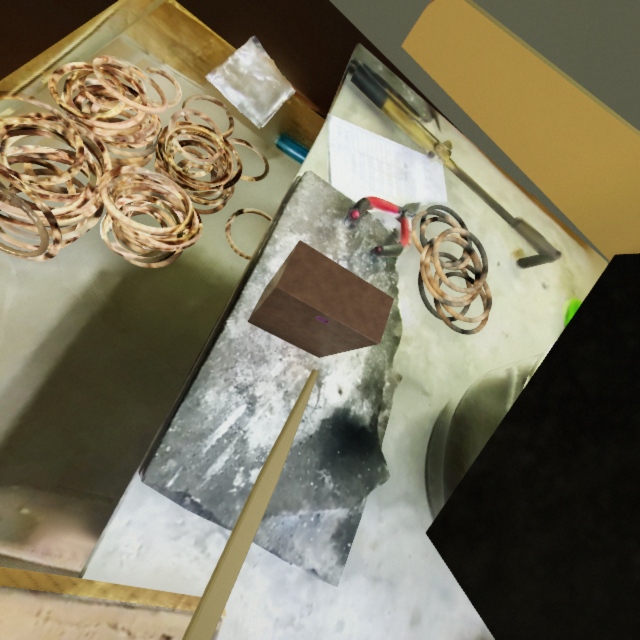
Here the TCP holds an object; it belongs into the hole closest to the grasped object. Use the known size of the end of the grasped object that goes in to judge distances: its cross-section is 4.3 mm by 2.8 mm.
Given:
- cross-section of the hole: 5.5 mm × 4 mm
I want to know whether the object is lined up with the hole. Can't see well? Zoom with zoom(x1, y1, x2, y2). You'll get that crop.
zoom(240, 250, 420, 430)
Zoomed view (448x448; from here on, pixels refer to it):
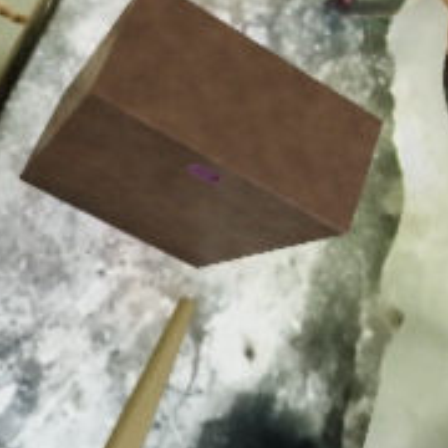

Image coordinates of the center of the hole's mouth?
(205, 174)

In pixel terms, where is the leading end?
(188, 300)

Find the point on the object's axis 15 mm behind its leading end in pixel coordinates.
(150, 386)

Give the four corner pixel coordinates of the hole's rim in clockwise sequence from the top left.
(187, 169), (196, 164), (222, 179), (213, 183)

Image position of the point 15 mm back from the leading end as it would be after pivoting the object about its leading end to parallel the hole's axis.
(154, 389)

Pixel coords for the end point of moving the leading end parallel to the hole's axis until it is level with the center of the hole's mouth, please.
(236, 177)

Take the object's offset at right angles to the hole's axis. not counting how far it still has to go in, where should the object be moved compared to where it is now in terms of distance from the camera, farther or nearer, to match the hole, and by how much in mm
farther, 4 mm

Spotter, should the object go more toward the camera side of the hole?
No

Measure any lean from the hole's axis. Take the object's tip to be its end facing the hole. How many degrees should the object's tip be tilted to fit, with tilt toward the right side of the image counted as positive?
-3°

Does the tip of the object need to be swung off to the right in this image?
No.

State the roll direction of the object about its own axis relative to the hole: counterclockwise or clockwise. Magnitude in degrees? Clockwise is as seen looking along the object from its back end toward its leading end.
Hard to tell from this view: somewhere between 39 deg clockwise and 5 deg counterclockwise. A closer look or another angle would help.

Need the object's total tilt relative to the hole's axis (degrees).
5
